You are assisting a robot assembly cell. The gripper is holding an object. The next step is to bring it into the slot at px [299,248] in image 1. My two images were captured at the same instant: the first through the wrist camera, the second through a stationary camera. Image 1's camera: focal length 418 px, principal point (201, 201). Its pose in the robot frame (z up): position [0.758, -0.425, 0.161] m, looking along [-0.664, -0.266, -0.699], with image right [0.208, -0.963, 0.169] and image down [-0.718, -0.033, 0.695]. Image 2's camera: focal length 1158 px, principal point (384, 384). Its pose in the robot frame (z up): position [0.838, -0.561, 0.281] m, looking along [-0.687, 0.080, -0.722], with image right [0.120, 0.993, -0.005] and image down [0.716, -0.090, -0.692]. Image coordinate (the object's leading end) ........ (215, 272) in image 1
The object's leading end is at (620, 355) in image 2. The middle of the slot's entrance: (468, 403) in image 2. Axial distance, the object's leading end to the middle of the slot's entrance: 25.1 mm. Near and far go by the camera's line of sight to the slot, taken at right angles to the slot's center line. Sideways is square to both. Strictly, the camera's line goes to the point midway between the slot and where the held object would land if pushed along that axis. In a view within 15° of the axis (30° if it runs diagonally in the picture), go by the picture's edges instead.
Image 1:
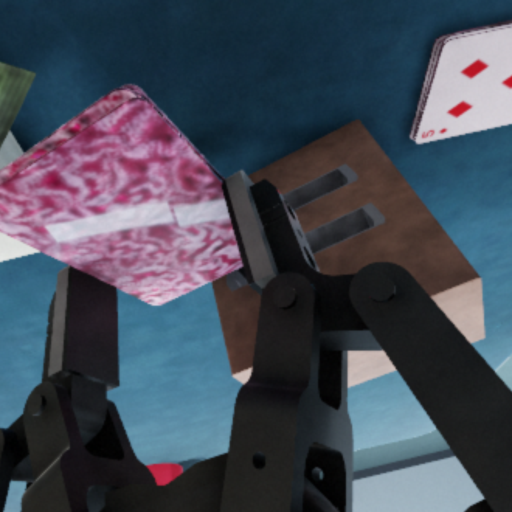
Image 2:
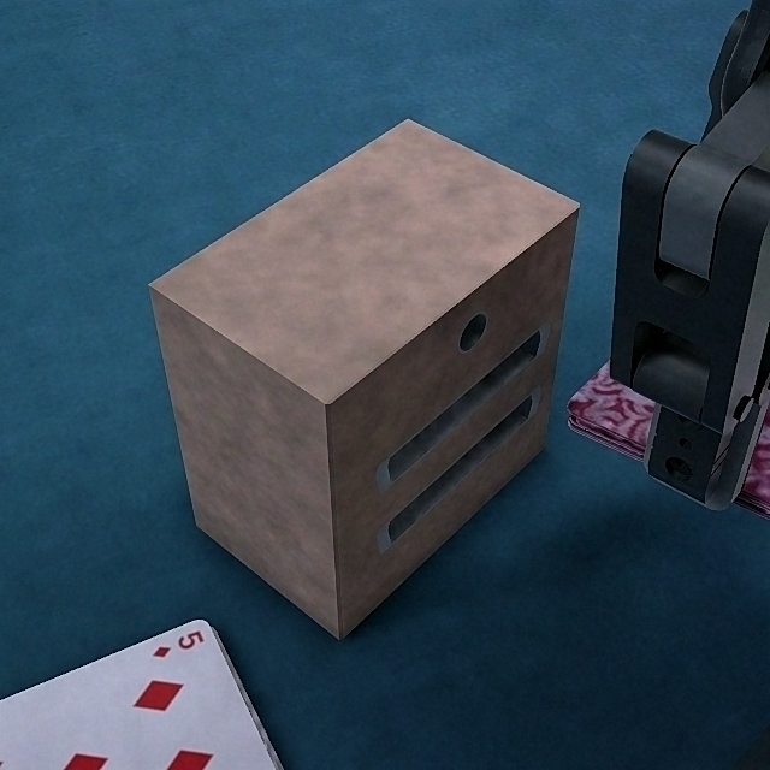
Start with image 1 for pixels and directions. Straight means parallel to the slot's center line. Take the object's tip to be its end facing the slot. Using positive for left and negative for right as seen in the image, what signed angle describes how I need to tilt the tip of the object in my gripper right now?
5.0°

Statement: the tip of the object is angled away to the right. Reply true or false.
true

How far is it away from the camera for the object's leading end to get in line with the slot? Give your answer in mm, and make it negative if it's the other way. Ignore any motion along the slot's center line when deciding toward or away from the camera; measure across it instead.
+1.3

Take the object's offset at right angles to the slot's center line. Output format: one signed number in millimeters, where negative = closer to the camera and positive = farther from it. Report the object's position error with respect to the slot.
-1.3
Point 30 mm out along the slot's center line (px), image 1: (274, 210)
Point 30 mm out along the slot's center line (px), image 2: (560, 461)
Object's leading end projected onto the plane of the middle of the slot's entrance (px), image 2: (542, 312)
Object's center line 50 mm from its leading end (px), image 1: (135, 217)

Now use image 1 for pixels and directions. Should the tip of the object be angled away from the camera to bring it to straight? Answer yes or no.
no

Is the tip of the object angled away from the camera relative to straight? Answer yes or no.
yes
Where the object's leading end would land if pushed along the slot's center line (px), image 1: (241, 298)
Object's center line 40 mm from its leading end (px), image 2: (763, 414)

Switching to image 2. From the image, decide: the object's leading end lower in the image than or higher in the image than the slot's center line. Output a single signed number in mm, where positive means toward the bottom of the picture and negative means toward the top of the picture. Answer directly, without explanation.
-31.2

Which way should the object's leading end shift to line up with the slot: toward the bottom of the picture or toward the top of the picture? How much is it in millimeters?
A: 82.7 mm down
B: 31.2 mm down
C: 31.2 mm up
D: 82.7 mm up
B

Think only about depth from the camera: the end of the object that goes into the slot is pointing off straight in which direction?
Away from the camera
